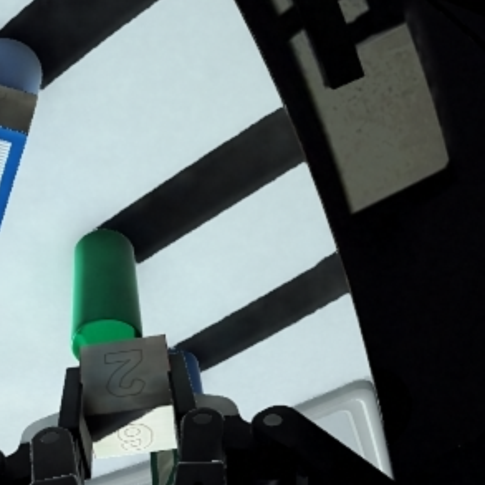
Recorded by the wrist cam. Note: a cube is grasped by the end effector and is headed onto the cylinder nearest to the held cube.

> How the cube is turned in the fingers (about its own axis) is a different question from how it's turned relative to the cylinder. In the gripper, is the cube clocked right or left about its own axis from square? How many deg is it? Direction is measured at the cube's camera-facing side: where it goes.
0°
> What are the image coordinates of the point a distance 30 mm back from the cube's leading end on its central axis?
(133,433)
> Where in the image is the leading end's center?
(126,363)
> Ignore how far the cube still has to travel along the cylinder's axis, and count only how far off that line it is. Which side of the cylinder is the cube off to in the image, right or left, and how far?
Right, 7.0 mm
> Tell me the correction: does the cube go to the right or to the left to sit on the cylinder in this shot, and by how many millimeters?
To the left, 7.0 millimeters
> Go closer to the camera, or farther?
Farther.
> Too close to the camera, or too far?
Too close.
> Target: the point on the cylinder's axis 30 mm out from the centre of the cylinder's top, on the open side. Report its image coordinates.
(109,406)
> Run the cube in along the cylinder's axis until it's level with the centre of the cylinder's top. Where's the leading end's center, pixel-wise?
(125,340)
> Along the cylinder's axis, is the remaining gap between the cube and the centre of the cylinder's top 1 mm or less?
no
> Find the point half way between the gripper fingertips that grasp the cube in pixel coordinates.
(128,381)
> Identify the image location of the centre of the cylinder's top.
(107,346)
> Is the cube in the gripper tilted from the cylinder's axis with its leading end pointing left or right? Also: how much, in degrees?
left, 2°
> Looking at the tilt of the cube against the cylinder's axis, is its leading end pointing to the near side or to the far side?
near side
